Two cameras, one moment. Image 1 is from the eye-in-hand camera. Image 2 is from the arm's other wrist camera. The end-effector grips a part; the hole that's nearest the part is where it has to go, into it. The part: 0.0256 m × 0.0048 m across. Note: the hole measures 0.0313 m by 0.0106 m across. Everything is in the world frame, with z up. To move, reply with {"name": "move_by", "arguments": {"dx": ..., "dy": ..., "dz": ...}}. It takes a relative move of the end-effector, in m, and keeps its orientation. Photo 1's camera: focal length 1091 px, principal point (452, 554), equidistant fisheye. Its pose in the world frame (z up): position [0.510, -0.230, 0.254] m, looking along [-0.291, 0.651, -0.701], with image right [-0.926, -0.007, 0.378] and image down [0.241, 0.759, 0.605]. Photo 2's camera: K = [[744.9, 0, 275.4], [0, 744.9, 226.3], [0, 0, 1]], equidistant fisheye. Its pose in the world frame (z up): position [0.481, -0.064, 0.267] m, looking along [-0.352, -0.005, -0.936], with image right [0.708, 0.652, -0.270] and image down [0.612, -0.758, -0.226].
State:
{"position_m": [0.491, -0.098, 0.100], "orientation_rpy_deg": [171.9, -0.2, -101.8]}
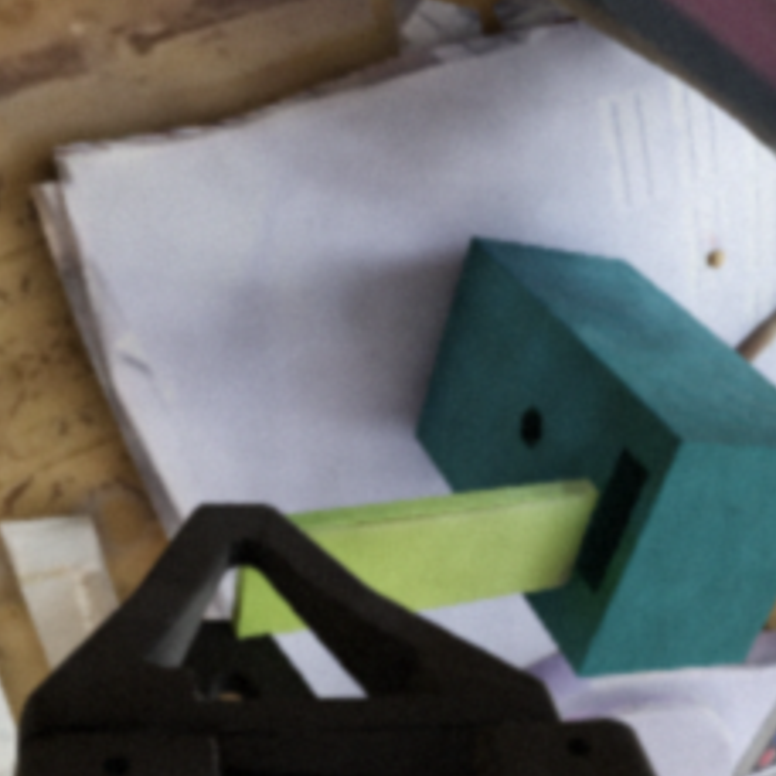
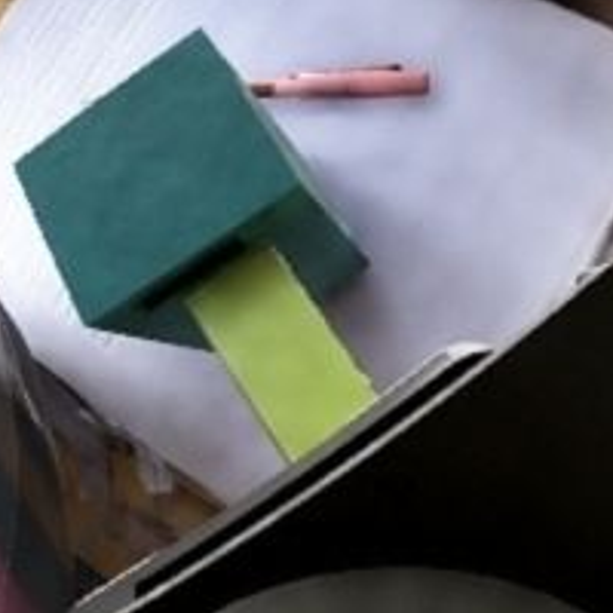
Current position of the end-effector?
[0.491, -0.098, 0.100]
